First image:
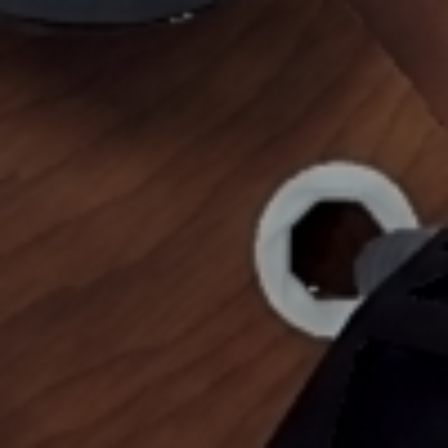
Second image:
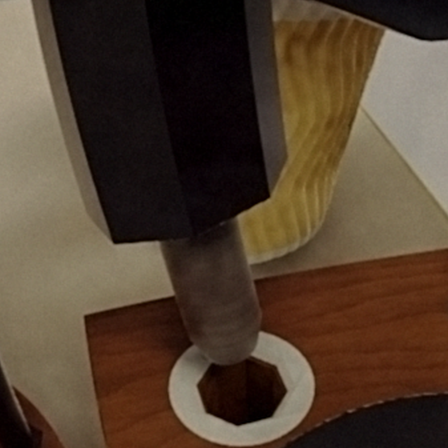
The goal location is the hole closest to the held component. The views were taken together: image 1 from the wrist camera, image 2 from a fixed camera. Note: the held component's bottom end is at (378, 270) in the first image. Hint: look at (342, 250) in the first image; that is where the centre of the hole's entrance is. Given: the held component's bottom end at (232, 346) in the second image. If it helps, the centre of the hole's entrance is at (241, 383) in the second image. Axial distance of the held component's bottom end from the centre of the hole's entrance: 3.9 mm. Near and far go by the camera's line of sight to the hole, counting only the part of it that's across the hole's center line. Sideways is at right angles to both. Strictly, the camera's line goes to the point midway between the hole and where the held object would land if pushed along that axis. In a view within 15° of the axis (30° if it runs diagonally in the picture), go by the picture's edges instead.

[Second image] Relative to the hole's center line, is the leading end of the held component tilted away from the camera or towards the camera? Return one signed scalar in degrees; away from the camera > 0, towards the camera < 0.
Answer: -5

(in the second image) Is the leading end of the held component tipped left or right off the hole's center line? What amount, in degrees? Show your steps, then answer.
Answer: Leading end at (232, 346)
30 mm back along its center line: (176, 137)
If it were straight, that would be at (237, 143)
The difference has a component of 63.4 px left
At about 9.23 px/mm, that's 63.4 / 9.23 = 6.9 mm
Its back end leans asin(6.9 / 30) = 13° that way, so its leading end points right
Final answer: Right, 13°

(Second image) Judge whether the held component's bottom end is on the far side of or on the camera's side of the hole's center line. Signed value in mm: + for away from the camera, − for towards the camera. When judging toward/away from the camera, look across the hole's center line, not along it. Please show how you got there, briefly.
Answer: The second image: leading end at (232, 346), hole at (241, 383)
The first image: leading end at (378, 270), hole at (342, 250)
Let g be the gap along the axis, d the offset away from the second image's camera, and s the offset to the right in the second image
s ≈ -1.2 mm
In the second image it looks 4.9 mm out along the axis: 0.65 g + 0.76 d + 0.01 s = 4.9
In the first image it looks 1.8 mm across the axis (down is positive): 0.81 d + 0.59 s = 1.8
Solving: g = 3.9 mm, d = 3.1 mm
Final answer: +3.1
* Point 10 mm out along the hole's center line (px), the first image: (384, 255)
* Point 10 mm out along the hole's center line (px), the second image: (240, 330)
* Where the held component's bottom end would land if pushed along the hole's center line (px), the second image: (232, 366)
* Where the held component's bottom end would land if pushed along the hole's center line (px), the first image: (363, 268)

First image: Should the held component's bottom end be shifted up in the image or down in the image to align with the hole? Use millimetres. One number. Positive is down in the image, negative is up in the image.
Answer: -1.7

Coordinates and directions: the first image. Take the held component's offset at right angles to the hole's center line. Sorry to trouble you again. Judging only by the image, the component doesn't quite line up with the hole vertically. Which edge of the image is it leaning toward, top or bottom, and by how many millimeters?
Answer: Bottom, 1.7 mm
